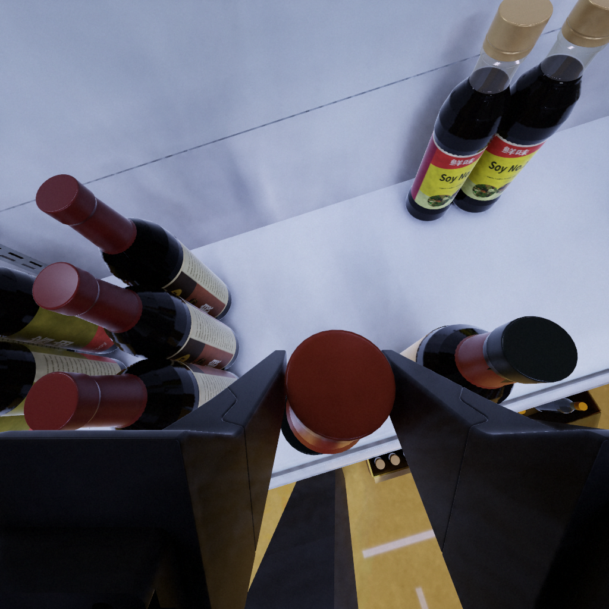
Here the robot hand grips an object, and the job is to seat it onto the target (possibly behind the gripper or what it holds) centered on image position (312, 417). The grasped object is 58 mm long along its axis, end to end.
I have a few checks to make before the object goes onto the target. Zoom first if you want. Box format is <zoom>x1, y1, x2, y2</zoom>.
<zoom>230, 330, 410, 510</zoom>
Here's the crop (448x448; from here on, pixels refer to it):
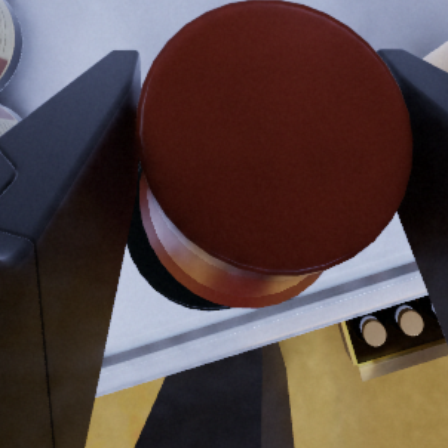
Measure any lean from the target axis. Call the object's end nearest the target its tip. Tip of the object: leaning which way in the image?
Left
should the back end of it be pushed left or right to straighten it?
left
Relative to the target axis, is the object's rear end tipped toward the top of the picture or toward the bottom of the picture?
up
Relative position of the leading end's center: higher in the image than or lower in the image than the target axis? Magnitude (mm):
higher, 5.0 mm
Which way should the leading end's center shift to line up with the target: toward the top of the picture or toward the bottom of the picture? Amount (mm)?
down, 5.0 mm
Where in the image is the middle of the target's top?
[204, 218]
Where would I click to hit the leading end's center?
[242, 193]
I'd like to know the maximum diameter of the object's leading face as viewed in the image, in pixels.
219 px
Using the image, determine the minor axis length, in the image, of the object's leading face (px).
202 px
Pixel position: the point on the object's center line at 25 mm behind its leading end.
[252, 168]
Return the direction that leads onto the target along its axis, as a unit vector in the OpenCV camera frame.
[0.10, 0.29, 0.95]
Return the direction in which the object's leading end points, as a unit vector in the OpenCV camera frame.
[0.00, 0.47, 0.88]
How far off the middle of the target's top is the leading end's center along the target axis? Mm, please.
Unclear when looking along the axis: roughly 0 to 15 mm. A look from the side would help.
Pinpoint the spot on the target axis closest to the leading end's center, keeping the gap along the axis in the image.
[202, 221]
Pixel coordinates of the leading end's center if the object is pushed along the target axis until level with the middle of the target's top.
[243, 191]
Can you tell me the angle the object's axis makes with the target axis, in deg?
13°
